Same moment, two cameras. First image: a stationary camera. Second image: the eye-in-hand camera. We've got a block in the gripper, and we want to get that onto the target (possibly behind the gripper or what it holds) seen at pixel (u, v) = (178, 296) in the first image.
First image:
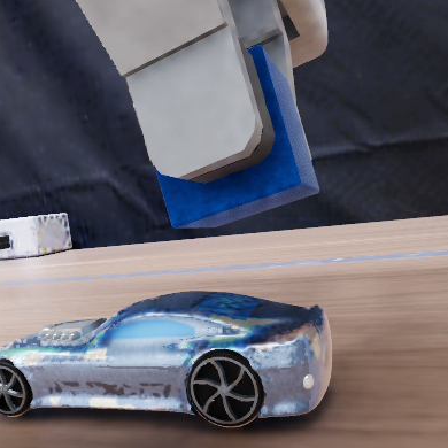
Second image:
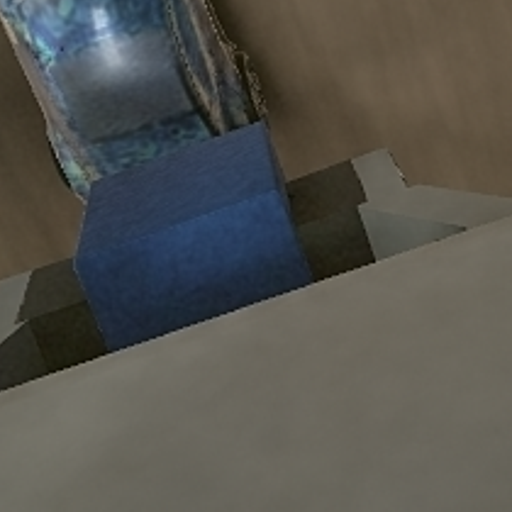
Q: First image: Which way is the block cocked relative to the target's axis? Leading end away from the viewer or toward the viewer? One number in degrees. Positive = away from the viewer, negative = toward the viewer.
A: -8

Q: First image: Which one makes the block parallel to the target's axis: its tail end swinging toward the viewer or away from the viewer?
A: toward

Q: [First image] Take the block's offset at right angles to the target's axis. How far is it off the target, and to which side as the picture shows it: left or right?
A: 16.4 mm to the right

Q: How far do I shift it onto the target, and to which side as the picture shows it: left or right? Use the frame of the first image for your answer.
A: 16.4 mm to the left

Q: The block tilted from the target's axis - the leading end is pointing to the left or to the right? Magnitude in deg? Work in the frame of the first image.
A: 10° right

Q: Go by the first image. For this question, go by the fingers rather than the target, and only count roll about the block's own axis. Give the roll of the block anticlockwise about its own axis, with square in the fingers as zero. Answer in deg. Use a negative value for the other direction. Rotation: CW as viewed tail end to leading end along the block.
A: 1

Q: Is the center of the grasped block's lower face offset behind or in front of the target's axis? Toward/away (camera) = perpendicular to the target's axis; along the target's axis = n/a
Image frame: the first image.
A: behind

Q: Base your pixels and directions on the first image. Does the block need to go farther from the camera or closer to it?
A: Closer to the camera, by 2.0 mm.
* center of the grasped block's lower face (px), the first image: (250, 209)
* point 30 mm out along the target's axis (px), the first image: (159, 144)
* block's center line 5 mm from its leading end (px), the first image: (243, 185)
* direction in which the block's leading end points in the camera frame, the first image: [0.28, 0.96, 0.01]
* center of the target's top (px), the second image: (124, 99)
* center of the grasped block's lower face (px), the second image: (207, 231)
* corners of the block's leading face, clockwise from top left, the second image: (88, 181), (263, 118), (323, 280), (153, 341)
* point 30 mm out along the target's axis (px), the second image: (113, 228)
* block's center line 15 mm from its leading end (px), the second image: (210, 282)
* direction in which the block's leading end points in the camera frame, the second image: [-0.05, -0.18, 0.98]
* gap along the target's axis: 0.0154 m
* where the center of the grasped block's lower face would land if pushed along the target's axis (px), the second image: (205, 167)
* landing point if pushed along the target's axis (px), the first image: (258, 285)

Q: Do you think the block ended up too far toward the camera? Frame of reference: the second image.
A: No

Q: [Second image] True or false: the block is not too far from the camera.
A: False

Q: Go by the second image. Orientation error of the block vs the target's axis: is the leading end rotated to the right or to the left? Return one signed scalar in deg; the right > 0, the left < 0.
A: 0
